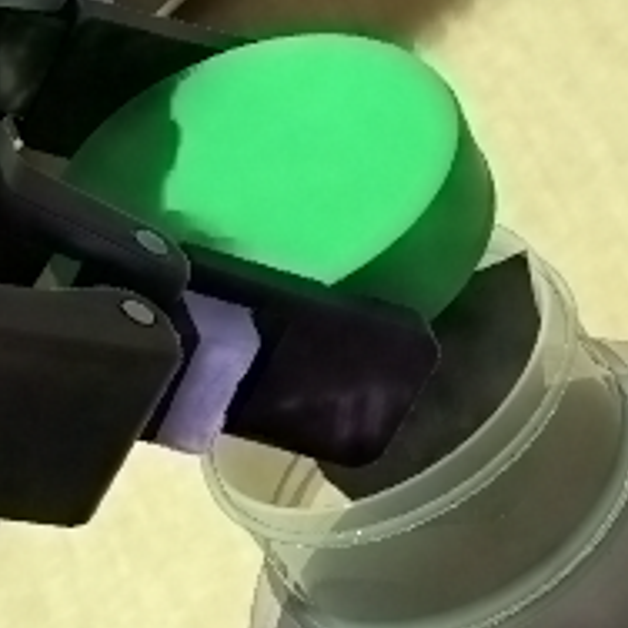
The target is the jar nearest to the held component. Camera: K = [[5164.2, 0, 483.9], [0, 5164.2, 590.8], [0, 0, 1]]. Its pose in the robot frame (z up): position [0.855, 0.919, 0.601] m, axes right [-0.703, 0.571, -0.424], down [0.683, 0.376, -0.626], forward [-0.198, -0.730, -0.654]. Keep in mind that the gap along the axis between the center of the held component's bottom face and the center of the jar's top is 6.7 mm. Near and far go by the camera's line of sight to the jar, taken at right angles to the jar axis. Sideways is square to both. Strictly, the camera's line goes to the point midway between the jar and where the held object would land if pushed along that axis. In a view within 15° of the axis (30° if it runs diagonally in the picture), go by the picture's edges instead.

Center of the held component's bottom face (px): [281, 250]
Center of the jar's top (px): [370, 361]
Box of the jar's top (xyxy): [196, 214, 550, 515]
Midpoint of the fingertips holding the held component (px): [367, 272]
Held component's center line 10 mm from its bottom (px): [258, 194]
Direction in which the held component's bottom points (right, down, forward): [0.28, 0.70, 0.66]
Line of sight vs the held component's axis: 53°
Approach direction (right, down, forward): [0.42, 0.63, 0.65]
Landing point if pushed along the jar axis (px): [304, 284]
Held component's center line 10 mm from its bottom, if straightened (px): [247, 199]

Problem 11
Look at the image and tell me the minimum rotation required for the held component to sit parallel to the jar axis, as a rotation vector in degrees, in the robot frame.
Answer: [4, 9, 0]

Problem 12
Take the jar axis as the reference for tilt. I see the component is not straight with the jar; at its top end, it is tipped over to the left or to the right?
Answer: It is tipped to the right.

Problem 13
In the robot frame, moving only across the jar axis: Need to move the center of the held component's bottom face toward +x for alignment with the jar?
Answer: Yes

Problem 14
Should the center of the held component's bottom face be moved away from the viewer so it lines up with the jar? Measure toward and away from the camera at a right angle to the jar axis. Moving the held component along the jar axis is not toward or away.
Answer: No

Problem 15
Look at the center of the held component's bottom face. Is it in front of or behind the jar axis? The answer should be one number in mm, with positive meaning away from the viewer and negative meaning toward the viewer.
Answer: 22

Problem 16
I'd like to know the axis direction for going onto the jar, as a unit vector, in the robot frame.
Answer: [0.00, 0.00, -1.00]

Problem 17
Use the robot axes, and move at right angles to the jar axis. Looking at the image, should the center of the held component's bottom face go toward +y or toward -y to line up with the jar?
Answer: +y
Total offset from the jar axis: 22 mm
